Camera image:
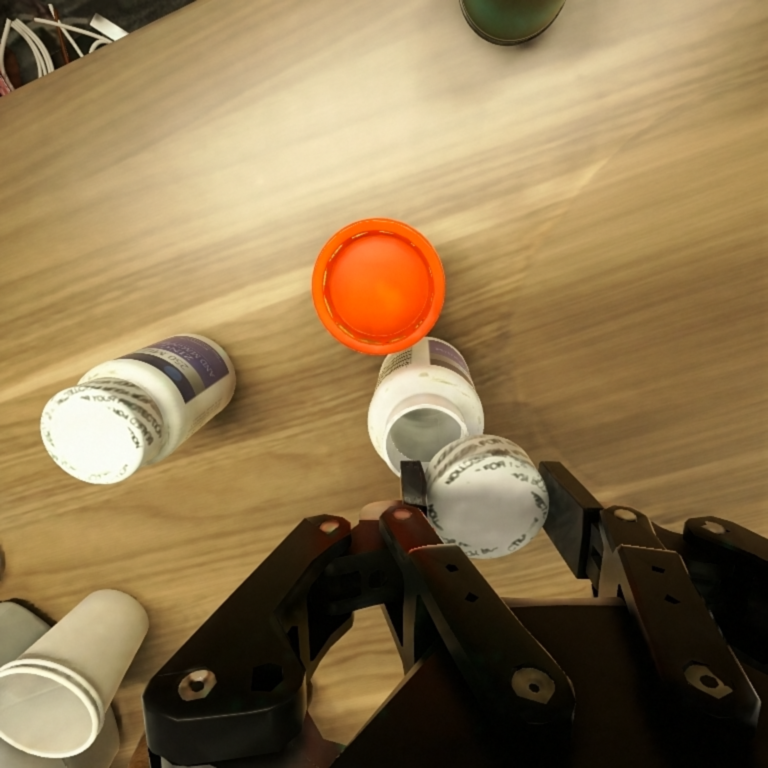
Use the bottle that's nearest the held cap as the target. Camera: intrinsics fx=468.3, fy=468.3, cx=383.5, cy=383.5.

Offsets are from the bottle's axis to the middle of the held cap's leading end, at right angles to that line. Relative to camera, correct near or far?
Near
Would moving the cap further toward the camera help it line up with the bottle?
Yes
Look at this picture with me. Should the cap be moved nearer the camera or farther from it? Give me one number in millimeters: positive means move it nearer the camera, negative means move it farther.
+14.8 mm
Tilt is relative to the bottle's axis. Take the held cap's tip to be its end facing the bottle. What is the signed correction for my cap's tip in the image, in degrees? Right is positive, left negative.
3°
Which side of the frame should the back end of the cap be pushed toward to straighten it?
Left
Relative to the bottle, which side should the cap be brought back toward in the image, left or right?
Left
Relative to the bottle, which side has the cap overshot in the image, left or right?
Right
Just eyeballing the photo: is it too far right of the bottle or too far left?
It's too far right.
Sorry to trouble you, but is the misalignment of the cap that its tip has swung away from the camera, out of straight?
No
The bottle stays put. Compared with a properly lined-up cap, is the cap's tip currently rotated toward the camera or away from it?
The tip is rotated 4° toward the camera.
